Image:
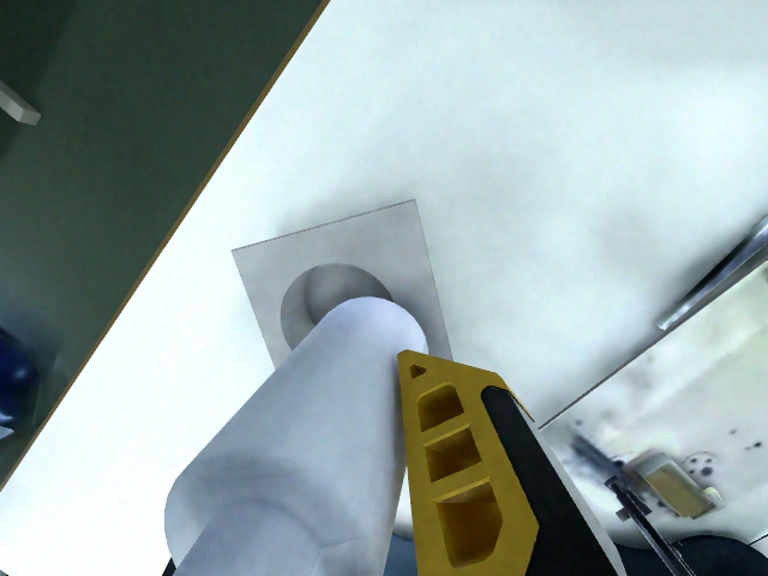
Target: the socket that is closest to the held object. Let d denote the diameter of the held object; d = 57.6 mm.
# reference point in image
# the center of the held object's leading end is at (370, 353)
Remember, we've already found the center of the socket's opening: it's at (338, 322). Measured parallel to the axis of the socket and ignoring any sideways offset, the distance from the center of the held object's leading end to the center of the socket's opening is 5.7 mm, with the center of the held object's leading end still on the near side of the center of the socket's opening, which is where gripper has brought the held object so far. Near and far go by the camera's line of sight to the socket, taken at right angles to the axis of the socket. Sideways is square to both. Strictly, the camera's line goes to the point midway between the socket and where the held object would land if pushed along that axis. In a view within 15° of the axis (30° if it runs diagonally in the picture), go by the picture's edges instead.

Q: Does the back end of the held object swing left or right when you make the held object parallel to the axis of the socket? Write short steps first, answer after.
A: Leading end at (370, 353)
50 mm back along its center line: (339, 411)
If it were straight, that would be at (351, 419)
The difference has a component of 13.9 px left
At about 2.98 px/mm, that's 13.9 / 2.98 = 4.7 mm
Its back end leans asin(4.7 / 50) = 5° that way, so its leading end points right
=> Right

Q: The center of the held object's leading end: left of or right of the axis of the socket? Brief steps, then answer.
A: Leading end at (370, 353), socket at (338, 322)
Gap along the axis ≈ 5.7 mm
Pushed straight in, it lands at (371, 348)
Its miss has a component of 40.7 px right
Scale that way ≈ 1.94 px/mm
Offset = 40.7 / 1.94 = 21.0 mm
=> Right

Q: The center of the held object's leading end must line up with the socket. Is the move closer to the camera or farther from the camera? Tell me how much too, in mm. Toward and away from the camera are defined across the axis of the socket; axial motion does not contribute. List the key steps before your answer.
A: Leading end at (370, 353), socket at (338, 322)
Gap along the axis ≈ 5.7 mm
Pushed straight in, it lands at (371, 348)
Its miss has a component of 10.0 px farther from the camera
Scale that way ≈ 1.79 px/mm
Offset = 10.0 / 1.79 = 5.6 mm
=> Closer, 5.6 mm

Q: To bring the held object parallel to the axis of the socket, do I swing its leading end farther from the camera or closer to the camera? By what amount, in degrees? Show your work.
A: Leading end at (370, 353)
50 mm back along its center line: (339, 411)
If it were straight, that would be at (351, 419)
The difference has a component of 2.8 px closer to the camera
At about 2.57 px/mm, that's 2.8 / 2.57 = 1.1 mm
Its back end leans asin(1.1 / 50) = 1° that way, so its leading end points farther from the camera
=> Closer, 1 degree
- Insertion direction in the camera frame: [0.08, -0.23, 0.97]
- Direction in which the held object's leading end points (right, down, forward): [0.16, -0.17, 0.97]
